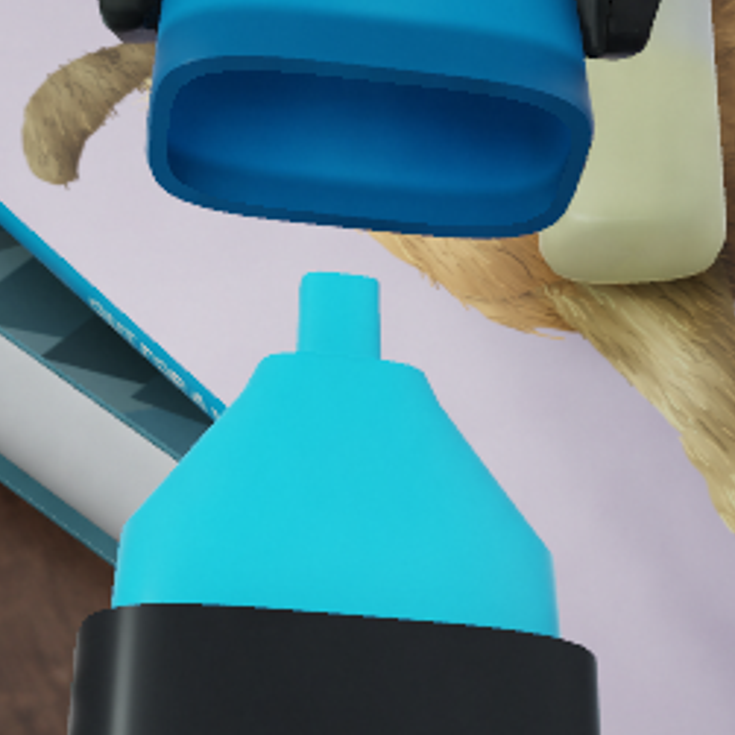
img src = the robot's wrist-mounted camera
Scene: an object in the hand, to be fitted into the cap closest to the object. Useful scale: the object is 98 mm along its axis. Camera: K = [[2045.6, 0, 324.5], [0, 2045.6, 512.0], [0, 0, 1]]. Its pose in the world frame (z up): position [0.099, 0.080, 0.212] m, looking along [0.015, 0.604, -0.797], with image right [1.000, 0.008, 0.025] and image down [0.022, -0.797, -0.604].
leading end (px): (339, 272)
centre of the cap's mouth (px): (368, 151)
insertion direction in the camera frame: [0.01, -0.81, 0.59]
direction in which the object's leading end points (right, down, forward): [0.02, -0.88, 0.48]
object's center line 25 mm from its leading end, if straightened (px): (337, 632)
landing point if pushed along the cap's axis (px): (340, 159)

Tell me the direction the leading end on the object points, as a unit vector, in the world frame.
[0.00, 0.99, 0.15]

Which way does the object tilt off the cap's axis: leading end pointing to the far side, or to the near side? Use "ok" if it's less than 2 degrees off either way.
near side

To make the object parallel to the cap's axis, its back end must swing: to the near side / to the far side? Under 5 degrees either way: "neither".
near side

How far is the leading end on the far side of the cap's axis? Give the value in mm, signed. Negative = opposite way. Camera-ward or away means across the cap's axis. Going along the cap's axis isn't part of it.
+0.7

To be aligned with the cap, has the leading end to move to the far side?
no

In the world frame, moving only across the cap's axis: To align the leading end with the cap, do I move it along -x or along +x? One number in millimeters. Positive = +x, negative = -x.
+1.7
